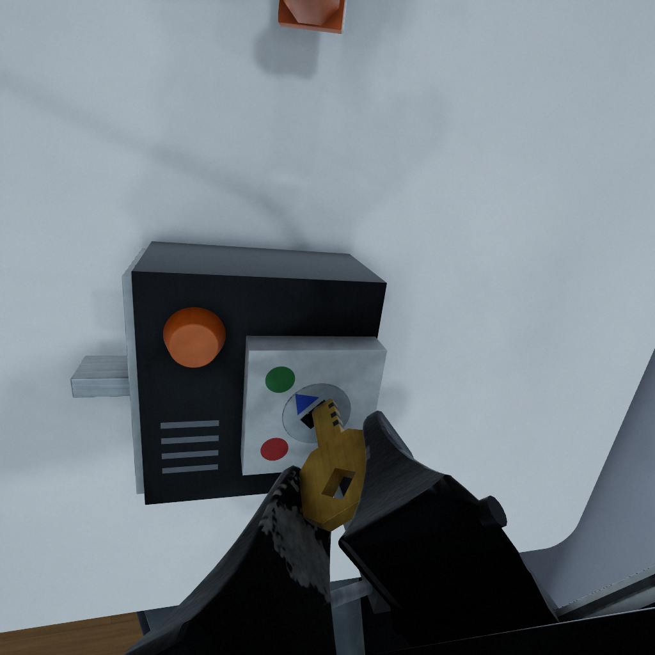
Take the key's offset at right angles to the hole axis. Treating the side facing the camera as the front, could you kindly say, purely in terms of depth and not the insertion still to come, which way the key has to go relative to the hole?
Toward the back

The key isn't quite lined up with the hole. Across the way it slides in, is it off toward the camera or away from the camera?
toward

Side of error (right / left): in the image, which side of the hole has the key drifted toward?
Right

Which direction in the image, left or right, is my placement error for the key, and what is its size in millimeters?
Right, 3.9 mm

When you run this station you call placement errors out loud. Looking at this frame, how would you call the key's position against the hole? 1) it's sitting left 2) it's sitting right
2

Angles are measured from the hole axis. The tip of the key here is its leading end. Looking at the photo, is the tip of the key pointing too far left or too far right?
It's pointing too far right.

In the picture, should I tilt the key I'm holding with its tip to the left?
Yes
